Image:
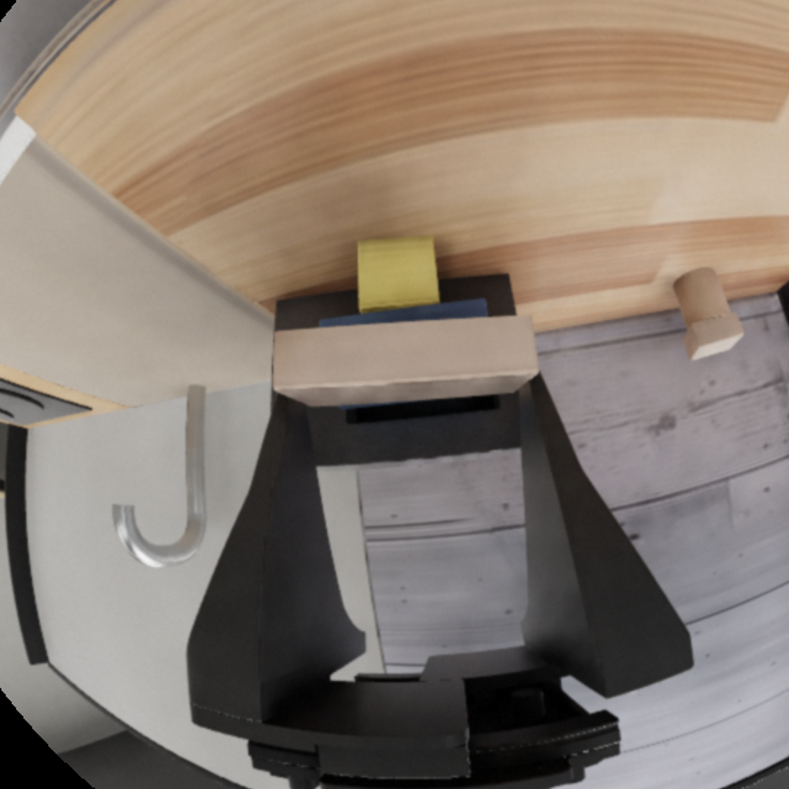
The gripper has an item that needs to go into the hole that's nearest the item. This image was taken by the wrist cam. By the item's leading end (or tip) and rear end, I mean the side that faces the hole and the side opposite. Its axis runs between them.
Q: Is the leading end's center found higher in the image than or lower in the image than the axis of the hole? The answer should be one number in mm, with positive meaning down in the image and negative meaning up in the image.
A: +3.3
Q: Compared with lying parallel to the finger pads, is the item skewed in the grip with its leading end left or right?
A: left
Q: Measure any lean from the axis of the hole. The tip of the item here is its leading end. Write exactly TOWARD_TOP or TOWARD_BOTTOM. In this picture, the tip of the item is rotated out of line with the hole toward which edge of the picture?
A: TOWARD_TOP
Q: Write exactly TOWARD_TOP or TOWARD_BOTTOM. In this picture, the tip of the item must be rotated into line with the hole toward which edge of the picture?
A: TOWARD_BOTTOM
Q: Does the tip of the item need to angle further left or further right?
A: Further right
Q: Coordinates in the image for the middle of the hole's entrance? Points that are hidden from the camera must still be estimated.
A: [420, 398]
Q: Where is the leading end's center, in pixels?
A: [409, 377]
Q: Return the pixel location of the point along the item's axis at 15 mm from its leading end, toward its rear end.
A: [406, 365]
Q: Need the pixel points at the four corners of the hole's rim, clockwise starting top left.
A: [345, 387], [495, 371], [500, 408], [346, 424]
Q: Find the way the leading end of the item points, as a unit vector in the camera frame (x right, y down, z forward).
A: [-0.06, 0.25, 0.97]
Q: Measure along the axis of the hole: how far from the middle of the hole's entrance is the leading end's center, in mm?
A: Unclear from nearly end-on: roughly 38 to 54 mm. A side view would settle it.
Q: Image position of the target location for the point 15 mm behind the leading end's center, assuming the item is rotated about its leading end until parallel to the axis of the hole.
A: [402, 360]
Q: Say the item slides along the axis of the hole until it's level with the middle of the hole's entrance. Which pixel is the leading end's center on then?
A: [422, 406]
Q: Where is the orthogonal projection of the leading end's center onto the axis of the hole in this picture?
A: [408, 366]
